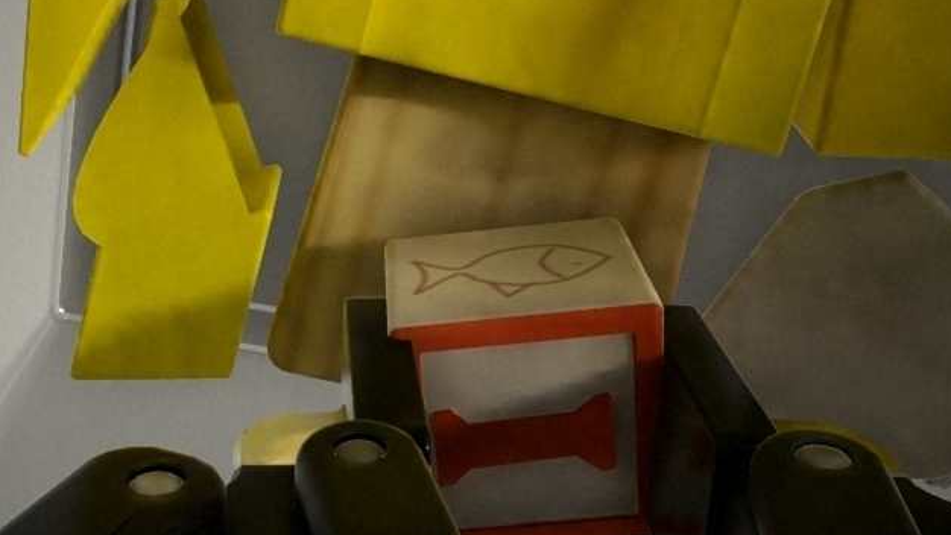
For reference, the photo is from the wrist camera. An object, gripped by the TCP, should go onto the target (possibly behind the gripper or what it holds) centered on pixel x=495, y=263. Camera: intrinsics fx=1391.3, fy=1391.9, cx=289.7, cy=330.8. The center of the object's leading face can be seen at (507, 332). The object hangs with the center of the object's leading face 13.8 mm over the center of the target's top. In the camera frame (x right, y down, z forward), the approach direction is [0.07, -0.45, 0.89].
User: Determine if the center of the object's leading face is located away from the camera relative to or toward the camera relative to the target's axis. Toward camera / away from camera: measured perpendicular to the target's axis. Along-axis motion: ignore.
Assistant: away
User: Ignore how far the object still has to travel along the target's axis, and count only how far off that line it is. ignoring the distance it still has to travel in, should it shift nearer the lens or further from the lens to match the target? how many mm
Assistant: nearer the lens, 4.1 mm
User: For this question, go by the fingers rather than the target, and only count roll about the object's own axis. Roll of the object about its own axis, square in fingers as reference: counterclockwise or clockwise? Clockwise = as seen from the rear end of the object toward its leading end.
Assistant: counterclockwise
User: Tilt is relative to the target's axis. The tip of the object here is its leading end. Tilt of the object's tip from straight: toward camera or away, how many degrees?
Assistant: Away, 4.2°
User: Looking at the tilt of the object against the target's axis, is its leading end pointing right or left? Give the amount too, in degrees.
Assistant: left, 1.7 degrees
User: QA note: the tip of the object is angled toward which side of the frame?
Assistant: Left
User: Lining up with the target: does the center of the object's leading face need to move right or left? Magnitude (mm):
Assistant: left, 0.2 mm
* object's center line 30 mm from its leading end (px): (530, 433)
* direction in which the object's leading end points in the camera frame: [0.06, -0.38, 0.92]
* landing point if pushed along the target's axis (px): (500, 288)
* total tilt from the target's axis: 4.6 degrees
